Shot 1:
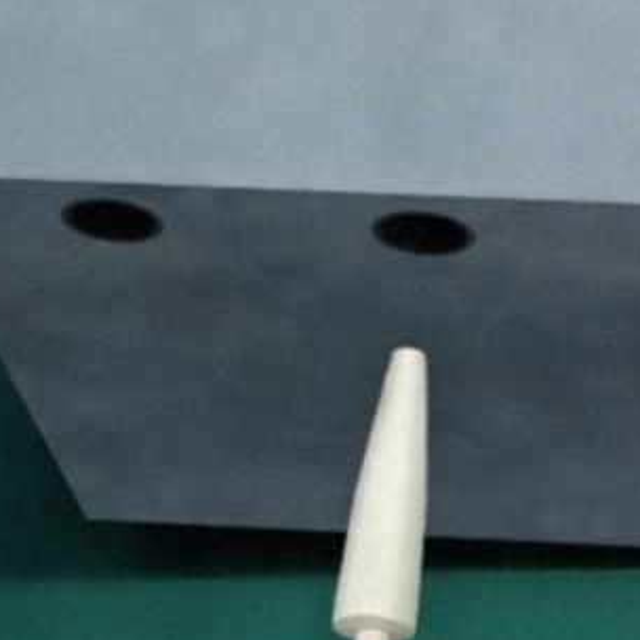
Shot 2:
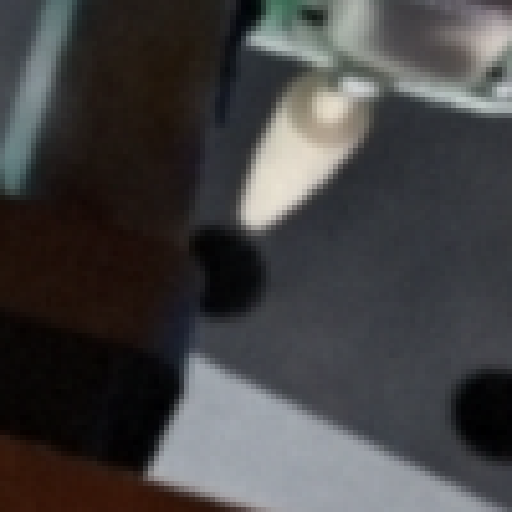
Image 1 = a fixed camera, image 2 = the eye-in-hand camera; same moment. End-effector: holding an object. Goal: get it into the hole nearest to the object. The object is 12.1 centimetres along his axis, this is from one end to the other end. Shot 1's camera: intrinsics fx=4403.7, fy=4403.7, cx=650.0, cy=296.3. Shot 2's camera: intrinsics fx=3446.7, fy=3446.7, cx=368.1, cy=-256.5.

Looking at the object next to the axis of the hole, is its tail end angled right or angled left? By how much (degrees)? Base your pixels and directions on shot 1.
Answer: 0 deg

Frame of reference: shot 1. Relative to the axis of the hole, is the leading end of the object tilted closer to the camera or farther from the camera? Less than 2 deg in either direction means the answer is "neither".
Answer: neither

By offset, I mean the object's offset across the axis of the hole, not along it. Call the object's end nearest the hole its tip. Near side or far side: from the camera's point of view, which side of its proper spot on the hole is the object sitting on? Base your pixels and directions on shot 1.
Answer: Far side

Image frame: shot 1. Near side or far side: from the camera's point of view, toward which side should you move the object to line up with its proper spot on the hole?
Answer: Near side
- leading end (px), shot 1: [409, 354]
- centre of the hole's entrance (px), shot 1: [423, 233]
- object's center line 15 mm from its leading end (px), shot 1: [387, 521]
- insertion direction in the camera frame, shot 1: [0.09, -0.90, 0.42]
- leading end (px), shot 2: [255, 214]
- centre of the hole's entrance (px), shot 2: [216, 272]
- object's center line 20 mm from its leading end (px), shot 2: [314, 129]
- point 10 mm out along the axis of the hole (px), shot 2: [242, 234]
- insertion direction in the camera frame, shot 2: [-0.25, 0.45, 0.86]
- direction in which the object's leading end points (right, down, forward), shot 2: [-0.25, 0.45, 0.86]
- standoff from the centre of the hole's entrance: 10 mm
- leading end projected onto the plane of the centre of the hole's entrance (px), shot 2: [228, 255]
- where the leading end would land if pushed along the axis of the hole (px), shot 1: [423, 243]

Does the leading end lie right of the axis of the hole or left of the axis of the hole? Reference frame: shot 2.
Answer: right

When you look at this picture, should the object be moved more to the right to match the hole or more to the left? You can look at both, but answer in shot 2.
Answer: left
